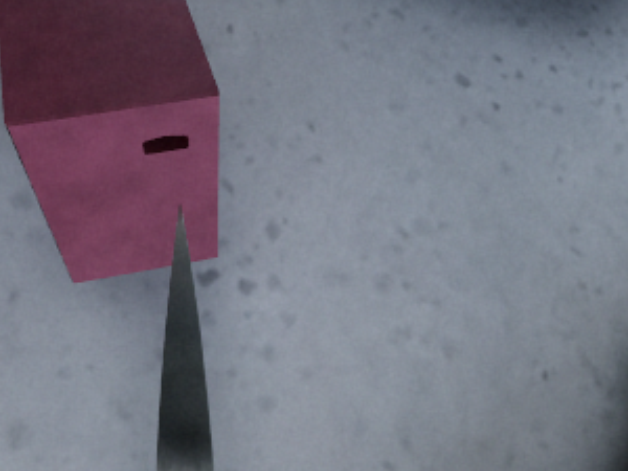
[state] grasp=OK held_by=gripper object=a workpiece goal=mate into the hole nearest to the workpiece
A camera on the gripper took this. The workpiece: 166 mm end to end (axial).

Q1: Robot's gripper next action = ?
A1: Tilt the workpiece's tail end 12 degrees right and 7 degrees closer to the camera, pivoting on its leading end. Move the workpiece 4.0 mm closer to the camera. Then guide it straight in.

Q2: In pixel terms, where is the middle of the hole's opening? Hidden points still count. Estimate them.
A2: (165, 143)

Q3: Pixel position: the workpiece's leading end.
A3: (180, 204)

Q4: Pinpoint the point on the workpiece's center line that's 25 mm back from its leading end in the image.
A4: (183, 413)

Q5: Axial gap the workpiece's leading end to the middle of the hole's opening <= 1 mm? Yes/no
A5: no

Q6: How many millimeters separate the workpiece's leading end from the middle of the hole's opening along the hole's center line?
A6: 5.3 mm

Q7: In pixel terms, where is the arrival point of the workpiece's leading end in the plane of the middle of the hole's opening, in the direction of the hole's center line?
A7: (171, 173)

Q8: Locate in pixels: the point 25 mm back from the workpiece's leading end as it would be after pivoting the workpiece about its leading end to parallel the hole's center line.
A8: (232, 394)
